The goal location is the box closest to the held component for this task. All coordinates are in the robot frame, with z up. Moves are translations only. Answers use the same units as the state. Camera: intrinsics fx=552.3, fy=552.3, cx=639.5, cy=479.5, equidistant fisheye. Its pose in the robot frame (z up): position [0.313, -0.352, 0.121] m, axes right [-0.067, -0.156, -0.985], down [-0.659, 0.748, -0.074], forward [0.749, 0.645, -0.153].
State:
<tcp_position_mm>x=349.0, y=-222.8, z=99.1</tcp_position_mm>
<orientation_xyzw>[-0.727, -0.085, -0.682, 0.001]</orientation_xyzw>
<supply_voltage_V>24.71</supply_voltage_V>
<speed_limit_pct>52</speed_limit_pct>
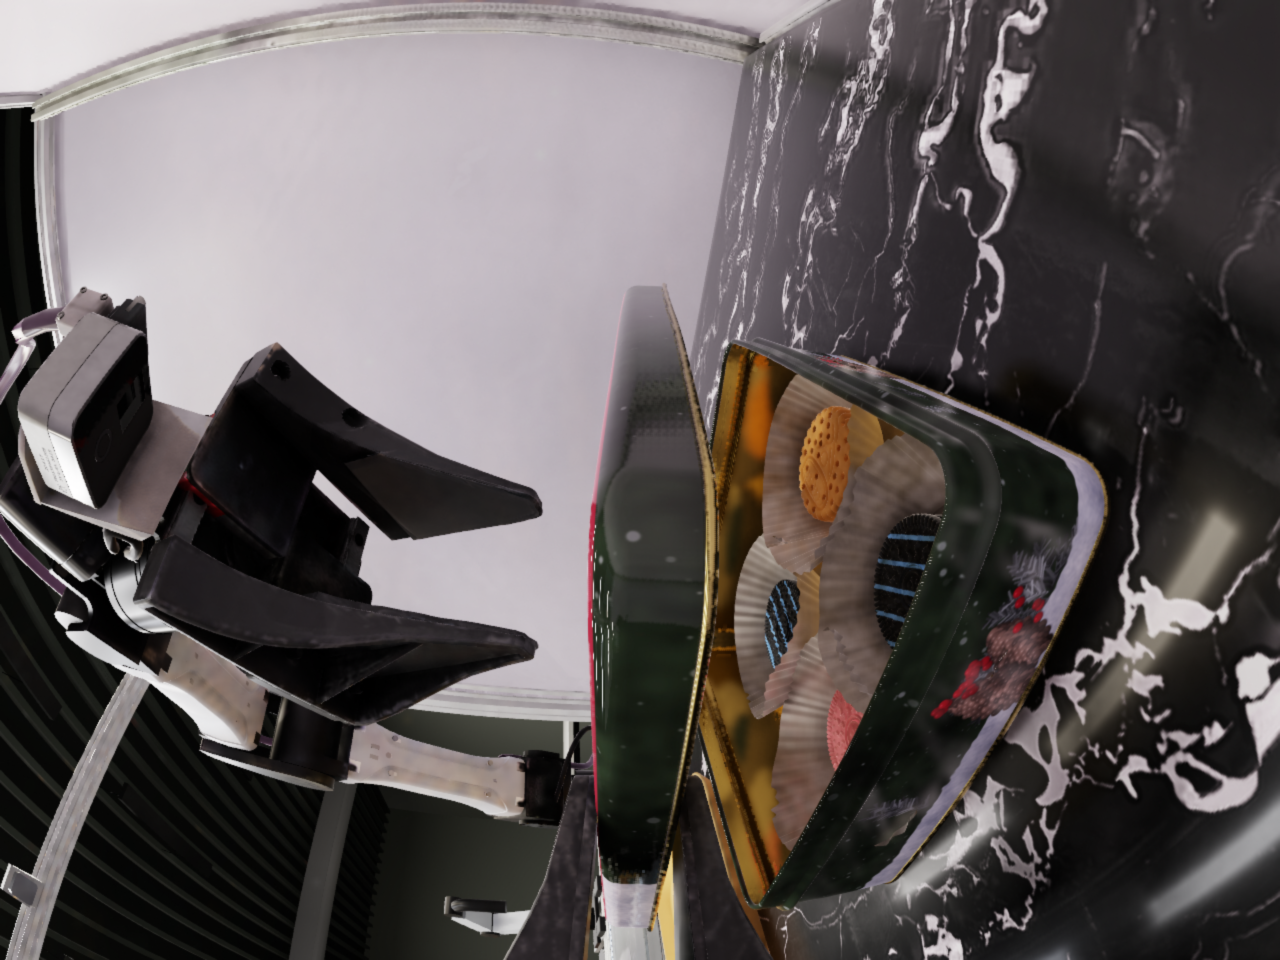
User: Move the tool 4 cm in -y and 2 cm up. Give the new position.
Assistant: x=349.0, y=-262.8, z=119.1
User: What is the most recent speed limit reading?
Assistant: 52%
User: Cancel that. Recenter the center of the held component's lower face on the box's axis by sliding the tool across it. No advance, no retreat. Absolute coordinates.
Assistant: x=358.3, y=-211.2, z=99.1
